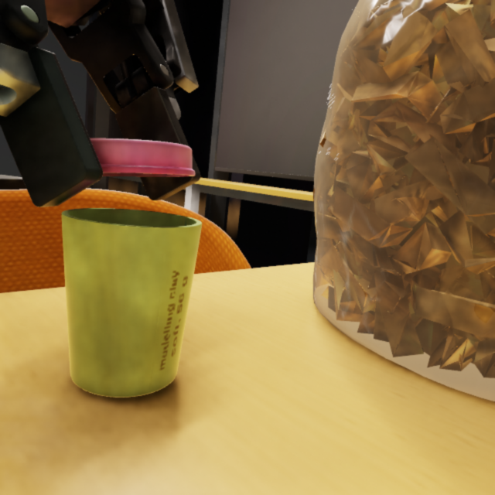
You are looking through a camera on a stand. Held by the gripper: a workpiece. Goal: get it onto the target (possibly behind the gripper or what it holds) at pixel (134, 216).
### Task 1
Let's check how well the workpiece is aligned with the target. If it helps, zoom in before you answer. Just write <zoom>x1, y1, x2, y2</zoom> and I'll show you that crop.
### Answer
<zoom>0, 0, 280, 280</zoom>
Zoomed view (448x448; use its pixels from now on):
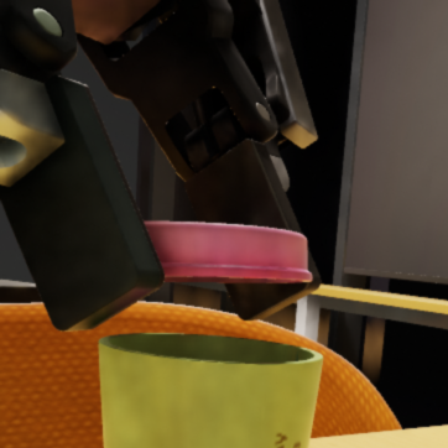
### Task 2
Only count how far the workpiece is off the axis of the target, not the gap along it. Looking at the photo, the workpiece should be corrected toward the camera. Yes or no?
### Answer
Yes
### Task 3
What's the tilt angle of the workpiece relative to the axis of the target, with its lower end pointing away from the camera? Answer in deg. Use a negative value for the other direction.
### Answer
-3
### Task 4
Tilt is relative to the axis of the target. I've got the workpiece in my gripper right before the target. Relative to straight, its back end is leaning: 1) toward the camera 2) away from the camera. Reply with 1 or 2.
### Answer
2
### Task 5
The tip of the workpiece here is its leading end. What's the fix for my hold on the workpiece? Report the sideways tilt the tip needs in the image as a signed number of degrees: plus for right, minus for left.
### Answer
-5°
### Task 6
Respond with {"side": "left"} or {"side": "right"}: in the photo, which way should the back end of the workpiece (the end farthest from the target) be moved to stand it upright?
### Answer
{"side": "right"}
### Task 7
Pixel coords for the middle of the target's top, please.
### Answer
[215, 346]
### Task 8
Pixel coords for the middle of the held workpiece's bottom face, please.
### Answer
[193, 279]
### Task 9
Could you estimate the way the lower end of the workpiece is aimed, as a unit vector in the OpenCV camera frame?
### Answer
[-0.01, 0.99, 0.13]
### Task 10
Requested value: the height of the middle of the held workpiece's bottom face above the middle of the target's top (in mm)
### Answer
13 mm
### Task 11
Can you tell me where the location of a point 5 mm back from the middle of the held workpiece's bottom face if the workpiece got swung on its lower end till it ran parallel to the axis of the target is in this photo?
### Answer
[195, 255]
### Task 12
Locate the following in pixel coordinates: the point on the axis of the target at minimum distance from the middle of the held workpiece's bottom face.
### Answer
[219, 283]
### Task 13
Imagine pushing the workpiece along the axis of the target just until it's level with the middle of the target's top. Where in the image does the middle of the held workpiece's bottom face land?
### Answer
[190, 342]
